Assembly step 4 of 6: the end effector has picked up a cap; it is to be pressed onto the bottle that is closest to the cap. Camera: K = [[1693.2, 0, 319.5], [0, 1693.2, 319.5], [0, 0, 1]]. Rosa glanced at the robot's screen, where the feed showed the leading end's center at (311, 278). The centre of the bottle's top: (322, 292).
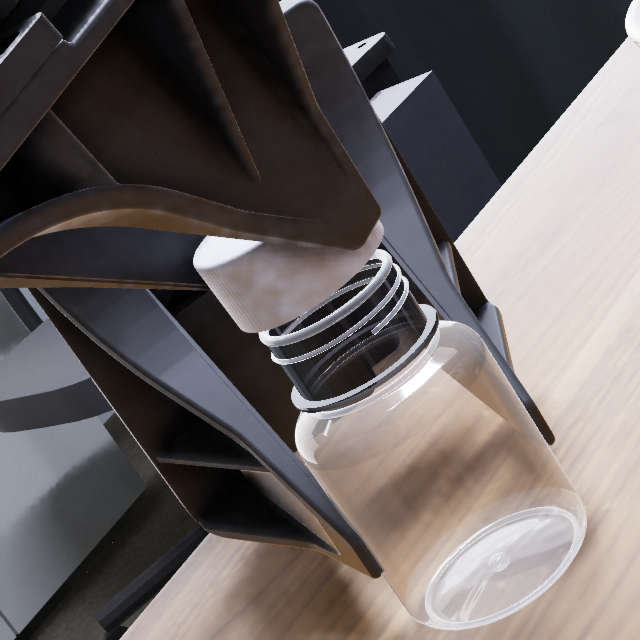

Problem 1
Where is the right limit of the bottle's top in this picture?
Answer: (387, 250)
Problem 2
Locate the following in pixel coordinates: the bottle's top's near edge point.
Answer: (334, 312)
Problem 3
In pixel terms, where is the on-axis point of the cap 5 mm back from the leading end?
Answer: (298, 259)
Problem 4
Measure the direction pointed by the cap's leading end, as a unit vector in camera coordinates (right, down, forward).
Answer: [0.56, 0.76, 0.32]
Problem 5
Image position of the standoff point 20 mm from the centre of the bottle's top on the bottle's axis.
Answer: (271, 215)
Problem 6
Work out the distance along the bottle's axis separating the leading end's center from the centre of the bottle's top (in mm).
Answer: 3.8
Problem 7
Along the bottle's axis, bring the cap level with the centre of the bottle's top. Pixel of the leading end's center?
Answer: (320, 292)
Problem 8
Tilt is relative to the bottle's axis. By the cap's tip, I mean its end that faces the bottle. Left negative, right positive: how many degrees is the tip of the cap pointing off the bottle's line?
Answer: 3.0°
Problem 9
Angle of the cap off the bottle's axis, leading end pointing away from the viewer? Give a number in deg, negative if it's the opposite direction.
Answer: 1.3
